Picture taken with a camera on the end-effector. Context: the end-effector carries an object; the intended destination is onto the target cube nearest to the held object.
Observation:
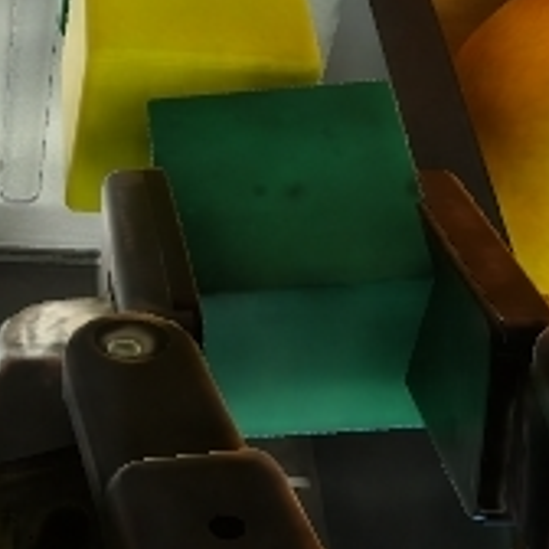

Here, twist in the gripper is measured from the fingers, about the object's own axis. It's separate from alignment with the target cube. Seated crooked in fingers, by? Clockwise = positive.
-7°

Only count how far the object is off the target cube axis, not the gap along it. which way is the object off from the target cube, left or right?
right

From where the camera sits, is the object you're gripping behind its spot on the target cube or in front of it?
Behind

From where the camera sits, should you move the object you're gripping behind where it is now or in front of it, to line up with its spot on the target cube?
In front

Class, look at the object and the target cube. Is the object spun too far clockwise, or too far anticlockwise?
anticlockwise

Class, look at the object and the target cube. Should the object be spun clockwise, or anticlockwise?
clockwise
